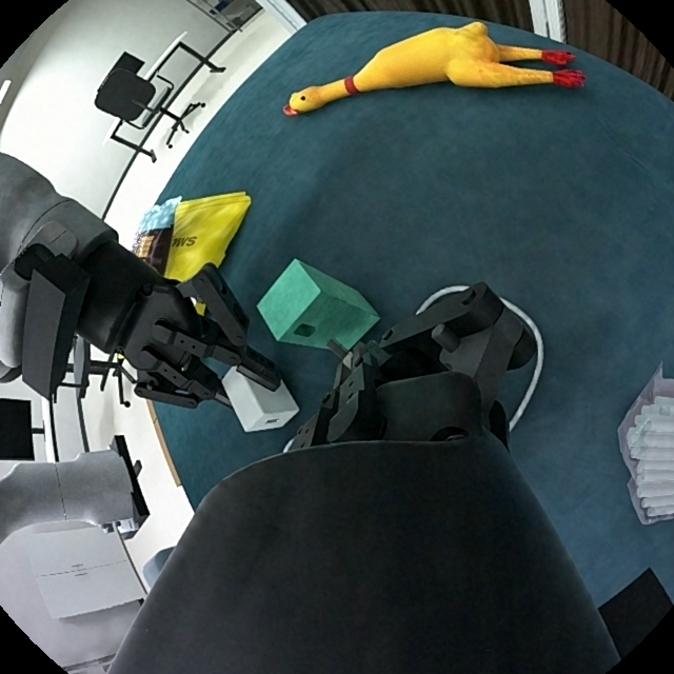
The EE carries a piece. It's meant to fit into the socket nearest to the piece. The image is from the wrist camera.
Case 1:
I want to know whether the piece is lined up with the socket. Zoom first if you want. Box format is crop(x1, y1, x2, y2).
crop(260, 270, 370, 380)
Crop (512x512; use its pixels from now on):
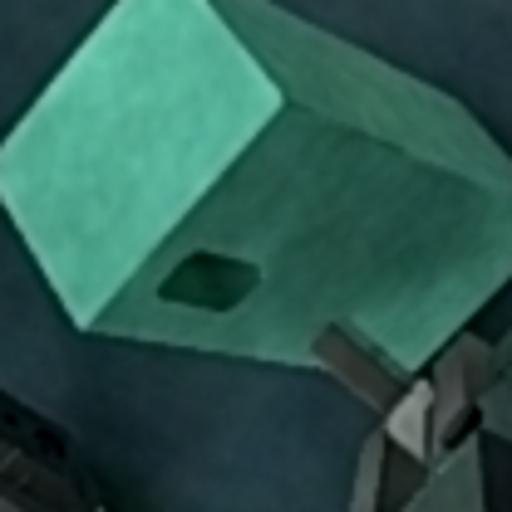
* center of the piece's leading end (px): (325, 332)
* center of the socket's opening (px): (212, 282)
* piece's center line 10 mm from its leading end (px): (390, 388)
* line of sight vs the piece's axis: 86.2°
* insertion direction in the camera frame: [-0.54, -0.72, 0.44]
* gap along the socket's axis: 14.8 mm
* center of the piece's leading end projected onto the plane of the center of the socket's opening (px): (261, 245)
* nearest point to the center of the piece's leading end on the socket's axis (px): (274, 371)
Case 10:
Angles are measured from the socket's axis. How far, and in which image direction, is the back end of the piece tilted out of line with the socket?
13.8° to the right
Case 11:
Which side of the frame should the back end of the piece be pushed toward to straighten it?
Left
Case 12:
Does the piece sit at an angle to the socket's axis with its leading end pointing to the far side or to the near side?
near side
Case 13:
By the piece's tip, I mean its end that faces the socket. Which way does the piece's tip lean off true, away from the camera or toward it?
Toward
